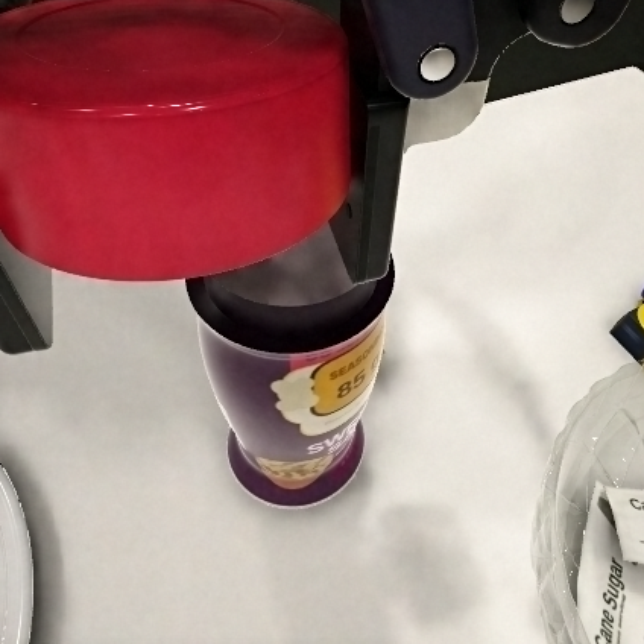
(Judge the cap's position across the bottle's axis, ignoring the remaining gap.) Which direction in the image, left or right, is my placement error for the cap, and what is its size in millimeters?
Left, 17.9 mm
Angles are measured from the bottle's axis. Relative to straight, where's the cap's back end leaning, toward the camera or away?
It's leaning away from the camera.
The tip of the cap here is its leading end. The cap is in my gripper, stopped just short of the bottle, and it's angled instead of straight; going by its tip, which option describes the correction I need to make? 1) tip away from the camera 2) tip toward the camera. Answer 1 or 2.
1
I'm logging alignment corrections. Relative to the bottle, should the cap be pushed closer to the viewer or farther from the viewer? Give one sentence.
It should be pushed farther from the viewer.
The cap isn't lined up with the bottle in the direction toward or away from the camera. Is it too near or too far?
Too near
